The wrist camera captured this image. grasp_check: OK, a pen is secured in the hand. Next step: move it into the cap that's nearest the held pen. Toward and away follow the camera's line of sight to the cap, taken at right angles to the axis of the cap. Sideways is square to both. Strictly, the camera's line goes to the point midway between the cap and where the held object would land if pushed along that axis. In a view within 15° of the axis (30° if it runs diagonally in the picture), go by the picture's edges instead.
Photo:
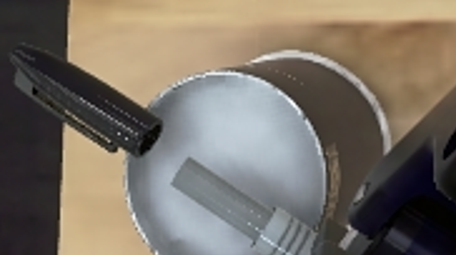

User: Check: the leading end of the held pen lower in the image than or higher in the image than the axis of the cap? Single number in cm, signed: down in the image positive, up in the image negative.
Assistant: 0.3
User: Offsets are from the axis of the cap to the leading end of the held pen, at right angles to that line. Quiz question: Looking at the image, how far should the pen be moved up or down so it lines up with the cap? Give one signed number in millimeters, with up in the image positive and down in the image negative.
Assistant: +3 mm
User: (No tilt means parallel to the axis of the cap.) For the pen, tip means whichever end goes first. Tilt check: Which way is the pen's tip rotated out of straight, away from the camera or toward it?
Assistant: The tip is rotated 10° toward the camera.
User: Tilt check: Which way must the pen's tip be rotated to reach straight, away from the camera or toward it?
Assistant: The tip must be rotated 10° away from the camera.
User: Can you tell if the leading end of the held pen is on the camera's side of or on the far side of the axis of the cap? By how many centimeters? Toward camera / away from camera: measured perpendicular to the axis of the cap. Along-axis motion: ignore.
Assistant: Can't tell exactly from this view: somewhere between 1.1 cm to the camera's side and 0.1 cm to the camera's side. A closer look or another angle would help.
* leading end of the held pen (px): (180, 170)
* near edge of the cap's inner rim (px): (145, 135)
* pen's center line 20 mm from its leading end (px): (243, 212)
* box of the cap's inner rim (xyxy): [138, 123, 161, 154]
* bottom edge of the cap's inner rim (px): (139, 154)
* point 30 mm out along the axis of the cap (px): (238, 197)
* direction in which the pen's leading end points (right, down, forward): [-0.84, -0.54, 0.09]
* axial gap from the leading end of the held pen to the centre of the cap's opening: 1.4 cm
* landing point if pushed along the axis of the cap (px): (139, 143)
